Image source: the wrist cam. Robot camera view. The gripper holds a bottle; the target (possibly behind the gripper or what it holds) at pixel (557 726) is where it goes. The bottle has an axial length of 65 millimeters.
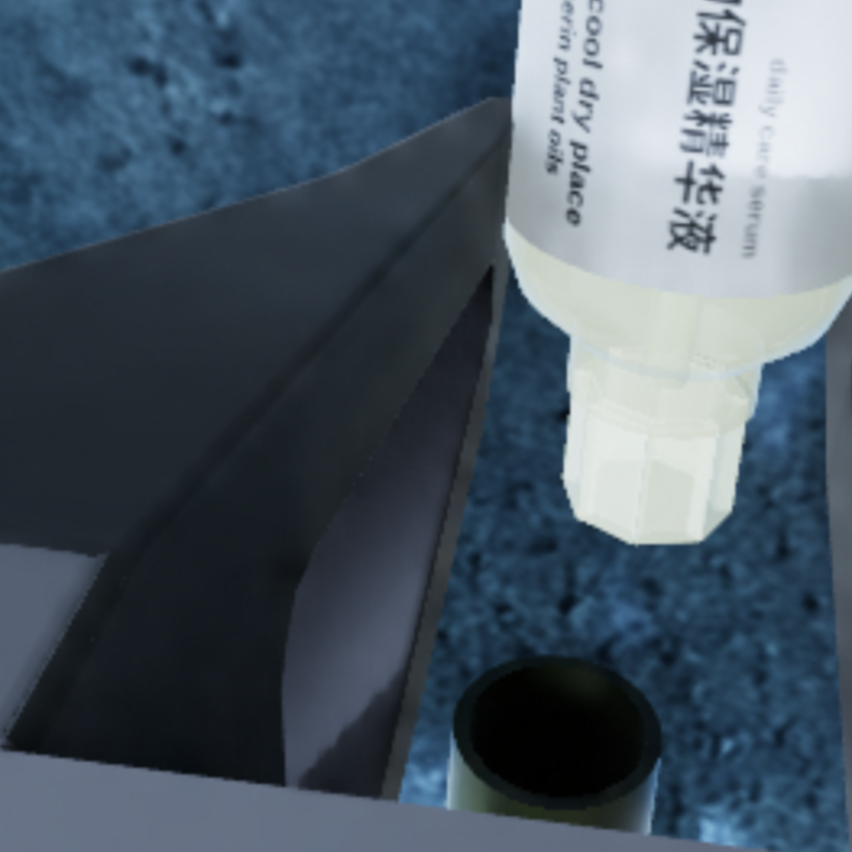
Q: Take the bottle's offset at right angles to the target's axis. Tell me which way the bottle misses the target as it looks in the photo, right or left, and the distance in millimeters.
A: Right, 5 millimeters
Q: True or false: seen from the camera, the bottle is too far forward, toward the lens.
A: False
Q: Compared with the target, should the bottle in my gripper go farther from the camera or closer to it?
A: It should go closer to the camera.
